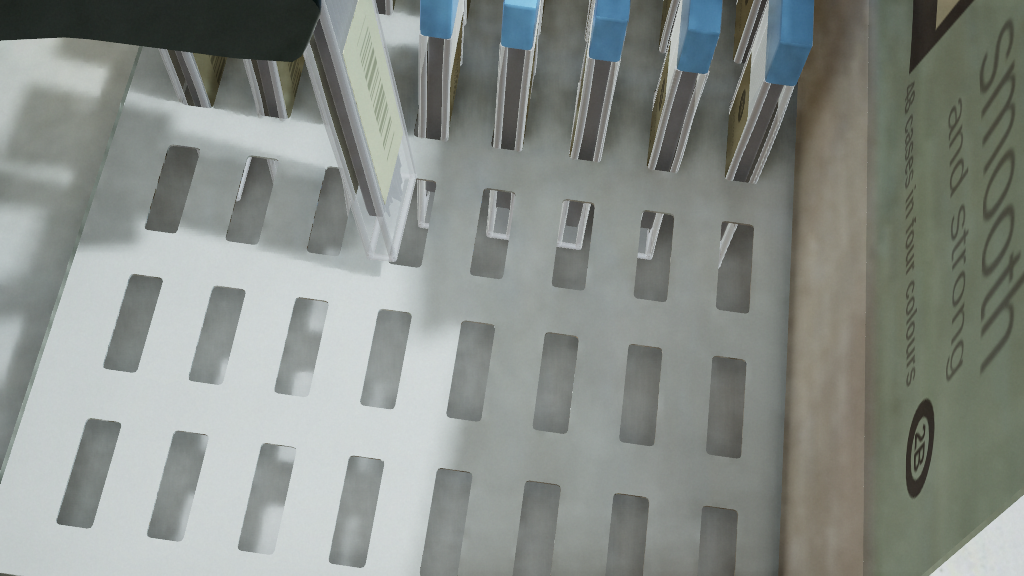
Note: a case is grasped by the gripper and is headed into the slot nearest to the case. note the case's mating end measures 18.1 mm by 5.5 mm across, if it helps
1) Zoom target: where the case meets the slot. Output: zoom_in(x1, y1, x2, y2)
zoom_in(170, 0, 620, 450)
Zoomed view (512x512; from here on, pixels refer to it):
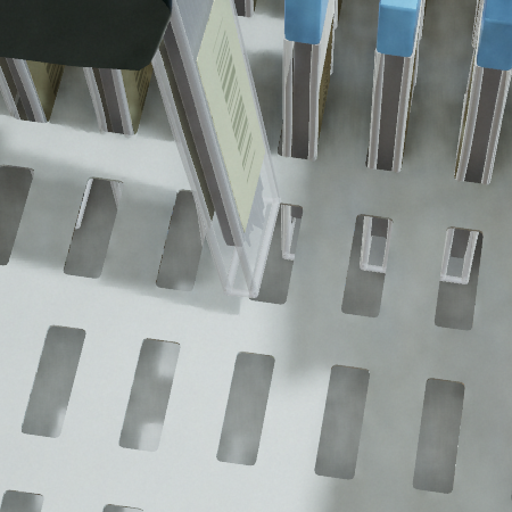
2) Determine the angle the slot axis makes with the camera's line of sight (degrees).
30°
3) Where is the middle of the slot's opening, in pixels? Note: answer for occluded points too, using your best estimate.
(276, 252)
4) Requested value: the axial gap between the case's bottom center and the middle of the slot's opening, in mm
5.2 mm
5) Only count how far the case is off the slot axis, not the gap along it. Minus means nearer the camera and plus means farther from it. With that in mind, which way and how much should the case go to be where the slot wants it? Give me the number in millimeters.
+2.0 mm
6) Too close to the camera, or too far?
Too close.
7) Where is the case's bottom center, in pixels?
(253, 247)
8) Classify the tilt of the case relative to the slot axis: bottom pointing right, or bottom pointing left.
Right
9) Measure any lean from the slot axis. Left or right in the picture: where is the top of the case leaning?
Left
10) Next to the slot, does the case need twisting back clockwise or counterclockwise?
counterclockwise
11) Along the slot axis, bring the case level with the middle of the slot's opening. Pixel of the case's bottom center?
(254, 264)
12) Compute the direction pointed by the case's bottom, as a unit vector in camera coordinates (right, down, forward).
[0.08, 0.51, 0.86]
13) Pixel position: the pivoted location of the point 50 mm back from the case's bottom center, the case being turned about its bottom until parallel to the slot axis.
(239, 36)
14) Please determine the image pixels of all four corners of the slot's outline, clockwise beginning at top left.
(266, 200), (304, 205), (286, 305), (246, 300)
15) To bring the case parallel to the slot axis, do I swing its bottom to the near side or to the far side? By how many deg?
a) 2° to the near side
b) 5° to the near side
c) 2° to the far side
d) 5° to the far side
d
